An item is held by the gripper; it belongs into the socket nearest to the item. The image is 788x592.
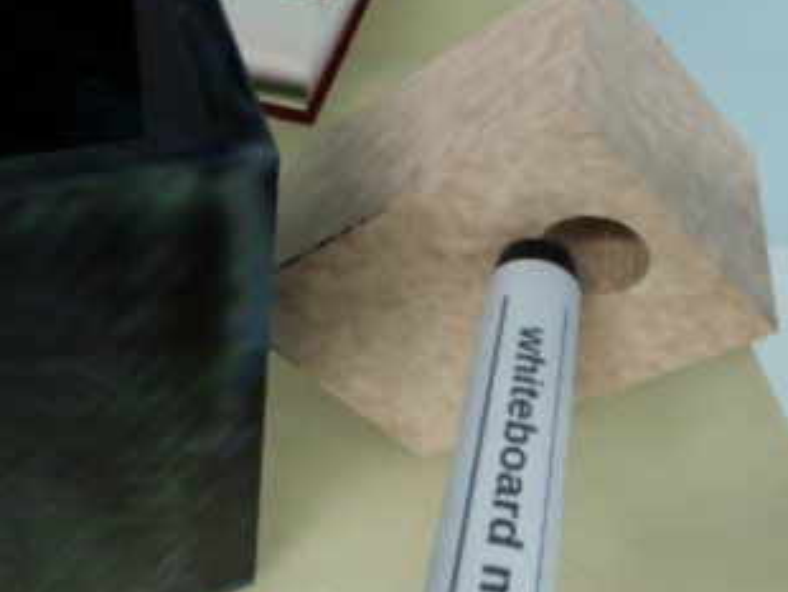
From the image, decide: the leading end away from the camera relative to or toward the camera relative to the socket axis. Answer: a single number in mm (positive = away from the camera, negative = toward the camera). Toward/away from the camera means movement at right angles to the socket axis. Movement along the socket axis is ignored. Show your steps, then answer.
Leading end at (538, 262), socket at (592, 257)
Gap along the axis ≈ 1.4 mm
Pushed straight in, it lands at (539, 256)
Its miss has a component of 6.3 px away from the camera
Scale that way ≈ 3.75 px/mm
Offset = 6.3 / 3.75 = 1.7 mm
Final answer: 1.7

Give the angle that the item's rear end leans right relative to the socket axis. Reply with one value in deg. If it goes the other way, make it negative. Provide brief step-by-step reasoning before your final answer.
Leading end at (538, 262)
50 mm back along its center line: (494, 554)
If it were straight, that would be at (487, 553)
The difference has a component of 6.8 px right
At about 7.68 px/mm, that's 6.8 / 7.68 = 0.9 mm
Its rear end leans asin(0.9 / 50) = 1° that way, so its leading end points left
Final answer: 1

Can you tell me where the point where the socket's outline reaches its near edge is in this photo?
(599, 216)
